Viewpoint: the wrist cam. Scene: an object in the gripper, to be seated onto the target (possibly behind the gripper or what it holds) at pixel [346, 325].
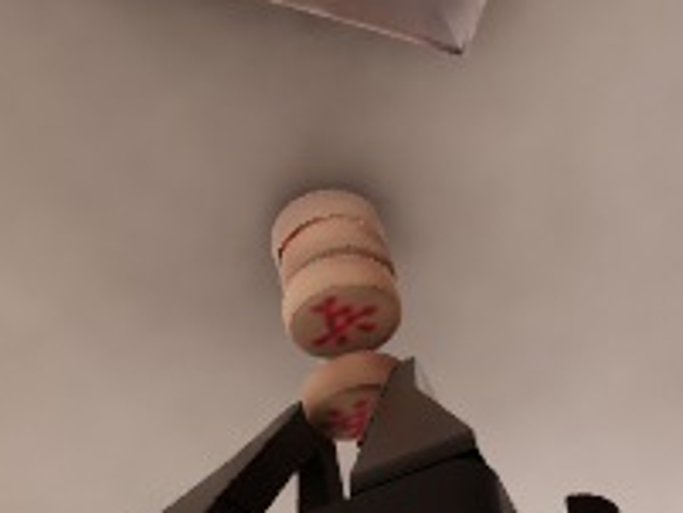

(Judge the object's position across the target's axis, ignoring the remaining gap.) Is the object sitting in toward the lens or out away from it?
out
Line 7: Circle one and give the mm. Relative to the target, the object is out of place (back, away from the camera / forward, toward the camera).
Back, away from the camera, 17.1 mm
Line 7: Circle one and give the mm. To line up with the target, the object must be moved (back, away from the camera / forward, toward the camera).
Forward, toward the camera, 17.1 mm
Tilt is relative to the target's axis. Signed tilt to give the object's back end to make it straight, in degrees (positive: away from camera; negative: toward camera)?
-5°
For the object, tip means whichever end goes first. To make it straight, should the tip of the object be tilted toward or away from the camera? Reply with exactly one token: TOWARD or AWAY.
AWAY
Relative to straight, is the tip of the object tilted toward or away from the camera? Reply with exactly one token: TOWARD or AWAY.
TOWARD
